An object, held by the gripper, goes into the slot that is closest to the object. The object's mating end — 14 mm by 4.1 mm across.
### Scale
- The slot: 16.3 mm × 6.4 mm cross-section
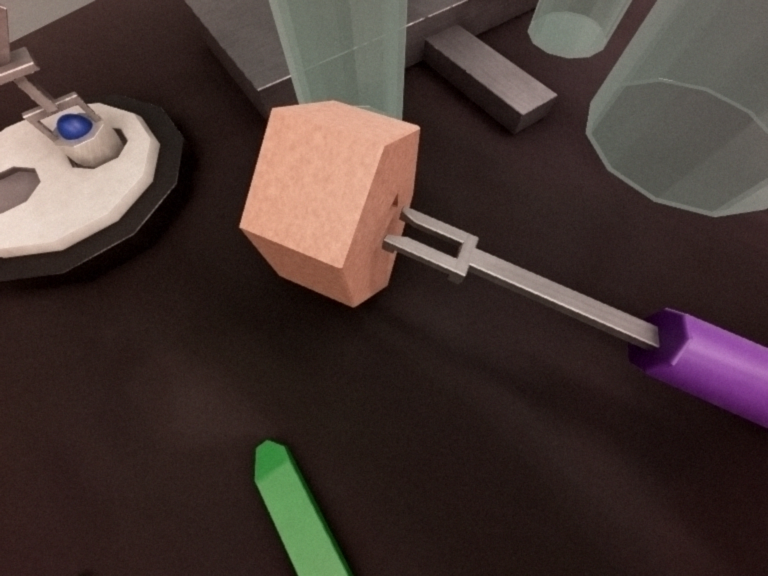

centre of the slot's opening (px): (385, 222)
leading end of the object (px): (392, 226)
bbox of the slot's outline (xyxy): [372, 191, 398, 252]
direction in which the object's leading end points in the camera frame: [-0.90, -0.42, 0.10]
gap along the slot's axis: 2.3 mm
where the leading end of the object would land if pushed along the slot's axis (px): (384, 223)
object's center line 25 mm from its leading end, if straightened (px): (483, 260)

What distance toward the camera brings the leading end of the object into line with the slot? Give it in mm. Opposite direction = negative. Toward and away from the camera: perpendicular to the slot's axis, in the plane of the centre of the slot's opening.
-0.6

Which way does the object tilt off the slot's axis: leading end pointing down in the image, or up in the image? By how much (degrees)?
3 degrees up

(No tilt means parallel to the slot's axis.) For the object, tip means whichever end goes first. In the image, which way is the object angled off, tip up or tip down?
Tip up

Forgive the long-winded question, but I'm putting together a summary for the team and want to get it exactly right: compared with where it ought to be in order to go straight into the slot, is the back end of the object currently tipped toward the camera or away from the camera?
Away

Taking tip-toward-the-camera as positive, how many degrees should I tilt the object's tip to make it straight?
-4 degrees

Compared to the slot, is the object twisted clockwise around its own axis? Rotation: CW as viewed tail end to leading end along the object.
yes
